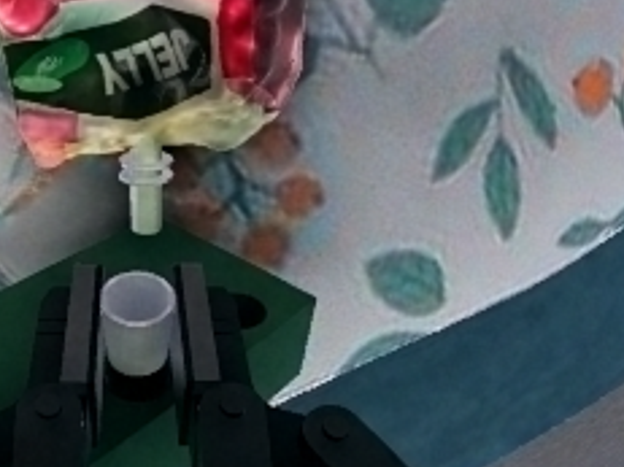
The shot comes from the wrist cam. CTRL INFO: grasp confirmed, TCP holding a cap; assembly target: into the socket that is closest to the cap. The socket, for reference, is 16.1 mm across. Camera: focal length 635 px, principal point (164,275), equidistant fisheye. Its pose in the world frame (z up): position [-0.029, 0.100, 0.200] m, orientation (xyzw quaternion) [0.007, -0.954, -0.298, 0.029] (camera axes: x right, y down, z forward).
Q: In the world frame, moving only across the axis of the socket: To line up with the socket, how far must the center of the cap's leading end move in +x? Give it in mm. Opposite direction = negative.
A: -0.2
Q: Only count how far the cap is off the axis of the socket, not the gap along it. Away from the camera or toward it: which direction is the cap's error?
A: Toward the camera.
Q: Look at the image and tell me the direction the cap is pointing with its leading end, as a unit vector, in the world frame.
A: [-0.01, 0.99, -0.17]
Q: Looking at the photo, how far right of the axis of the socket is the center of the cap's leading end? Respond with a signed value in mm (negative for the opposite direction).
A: -0.2
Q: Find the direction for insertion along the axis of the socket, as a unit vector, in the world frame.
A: [0.00, 1.00, 0.00]
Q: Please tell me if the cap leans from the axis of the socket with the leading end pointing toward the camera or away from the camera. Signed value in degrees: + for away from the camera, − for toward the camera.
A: 10
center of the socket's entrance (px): (138,377)
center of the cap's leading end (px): (137,355)
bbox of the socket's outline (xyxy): [106, 356, 169, 400]
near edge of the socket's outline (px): (138,400)
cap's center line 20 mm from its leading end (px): (137,297)
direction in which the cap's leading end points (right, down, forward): [-0.03, 0.71, 0.70]
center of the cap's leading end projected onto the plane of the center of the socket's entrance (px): (137,383)
